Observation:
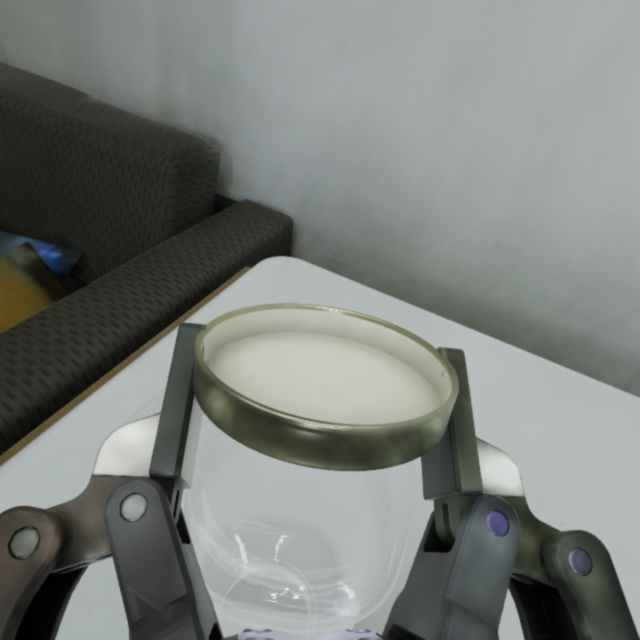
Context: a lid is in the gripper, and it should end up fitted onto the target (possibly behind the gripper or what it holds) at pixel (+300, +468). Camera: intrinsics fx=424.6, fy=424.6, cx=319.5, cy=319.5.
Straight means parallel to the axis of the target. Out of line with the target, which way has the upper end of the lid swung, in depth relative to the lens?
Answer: Away from the lens
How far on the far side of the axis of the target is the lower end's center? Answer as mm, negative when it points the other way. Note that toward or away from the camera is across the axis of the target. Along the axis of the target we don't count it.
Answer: -3.7
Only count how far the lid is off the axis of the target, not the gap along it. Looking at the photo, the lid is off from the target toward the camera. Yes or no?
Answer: Yes
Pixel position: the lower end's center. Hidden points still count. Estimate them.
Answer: (321, 386)
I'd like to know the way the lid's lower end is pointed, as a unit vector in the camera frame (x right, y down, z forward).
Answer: [-0.15, 0.92, 0.36]
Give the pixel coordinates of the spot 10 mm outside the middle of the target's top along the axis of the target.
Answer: (304, 452)
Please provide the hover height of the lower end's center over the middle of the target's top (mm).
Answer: 47.0
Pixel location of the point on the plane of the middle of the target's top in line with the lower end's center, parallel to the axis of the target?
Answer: (299, 478)
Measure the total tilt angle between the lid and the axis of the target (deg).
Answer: 18
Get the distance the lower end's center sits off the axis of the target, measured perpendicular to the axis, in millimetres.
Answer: 3.7
